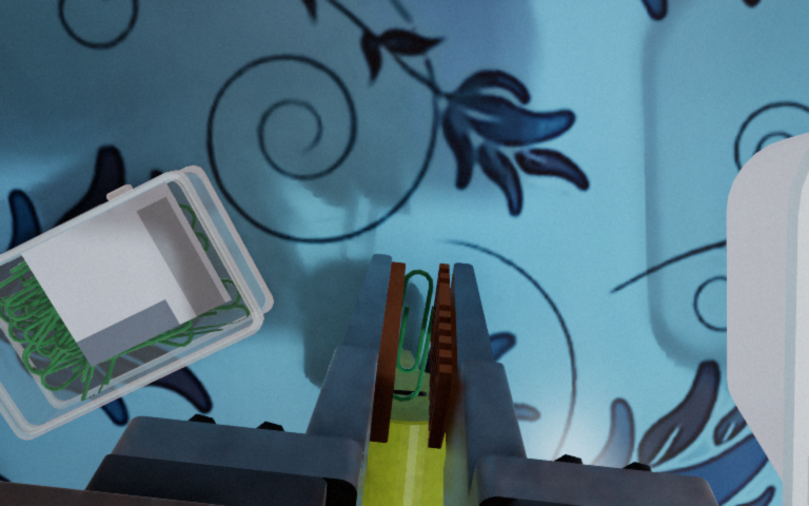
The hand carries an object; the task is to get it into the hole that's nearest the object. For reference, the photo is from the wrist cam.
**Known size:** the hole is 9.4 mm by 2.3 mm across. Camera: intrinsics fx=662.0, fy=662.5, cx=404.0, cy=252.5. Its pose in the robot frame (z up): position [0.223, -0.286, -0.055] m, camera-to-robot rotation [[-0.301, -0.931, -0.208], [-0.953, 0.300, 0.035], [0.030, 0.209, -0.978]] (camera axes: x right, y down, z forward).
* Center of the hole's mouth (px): [403, 392]
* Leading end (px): [399, 401]
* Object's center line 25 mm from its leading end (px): [420, 290]
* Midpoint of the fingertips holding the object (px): [419, 292]
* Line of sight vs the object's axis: 69.1 deg
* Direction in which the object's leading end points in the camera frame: [-0.17, 0.97, 0.15]
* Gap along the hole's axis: 1.5 mm
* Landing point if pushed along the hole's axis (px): [399, 408]
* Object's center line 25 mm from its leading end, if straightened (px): [409, 290]

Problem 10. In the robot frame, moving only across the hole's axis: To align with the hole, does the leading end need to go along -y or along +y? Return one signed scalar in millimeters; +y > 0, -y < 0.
-1.1

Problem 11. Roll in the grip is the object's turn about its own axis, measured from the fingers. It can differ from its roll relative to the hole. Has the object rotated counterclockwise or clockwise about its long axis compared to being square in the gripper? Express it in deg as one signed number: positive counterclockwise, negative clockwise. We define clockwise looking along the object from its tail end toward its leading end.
1.5

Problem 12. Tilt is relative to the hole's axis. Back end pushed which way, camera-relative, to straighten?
Toward the camera.

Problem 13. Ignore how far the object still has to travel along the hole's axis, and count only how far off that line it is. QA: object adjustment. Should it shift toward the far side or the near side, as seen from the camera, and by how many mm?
Far side, 8.3 mm

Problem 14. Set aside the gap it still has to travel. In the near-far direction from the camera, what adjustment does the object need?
Move it farther from the camera.

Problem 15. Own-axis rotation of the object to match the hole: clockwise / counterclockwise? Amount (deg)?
Counterclockwise, 1.6 deg

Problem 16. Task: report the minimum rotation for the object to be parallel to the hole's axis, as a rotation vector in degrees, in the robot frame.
[-1, -3, 5]

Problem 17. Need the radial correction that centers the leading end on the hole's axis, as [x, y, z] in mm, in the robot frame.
[-0.5, -1.1, -8.3]

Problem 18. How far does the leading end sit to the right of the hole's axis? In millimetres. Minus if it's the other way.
-0.7

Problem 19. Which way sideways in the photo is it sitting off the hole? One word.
left

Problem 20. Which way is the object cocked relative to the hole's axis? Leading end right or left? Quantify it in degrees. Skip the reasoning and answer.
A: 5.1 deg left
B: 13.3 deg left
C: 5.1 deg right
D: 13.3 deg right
A

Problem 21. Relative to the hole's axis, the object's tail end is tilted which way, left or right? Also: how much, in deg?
Right, 5.1 deg
